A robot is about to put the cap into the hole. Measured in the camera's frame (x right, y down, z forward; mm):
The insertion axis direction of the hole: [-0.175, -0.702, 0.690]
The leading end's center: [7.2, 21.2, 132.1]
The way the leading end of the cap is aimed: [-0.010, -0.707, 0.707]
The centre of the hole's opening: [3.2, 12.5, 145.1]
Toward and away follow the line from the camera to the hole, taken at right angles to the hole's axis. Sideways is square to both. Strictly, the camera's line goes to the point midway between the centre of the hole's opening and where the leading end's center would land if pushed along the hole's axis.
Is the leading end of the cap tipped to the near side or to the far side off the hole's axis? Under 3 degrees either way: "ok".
ok
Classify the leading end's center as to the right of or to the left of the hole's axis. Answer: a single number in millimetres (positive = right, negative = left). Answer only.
1.8
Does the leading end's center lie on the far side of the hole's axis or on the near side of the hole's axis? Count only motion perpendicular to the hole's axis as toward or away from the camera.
Near side
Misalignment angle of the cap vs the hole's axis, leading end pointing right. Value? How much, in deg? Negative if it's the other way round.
9
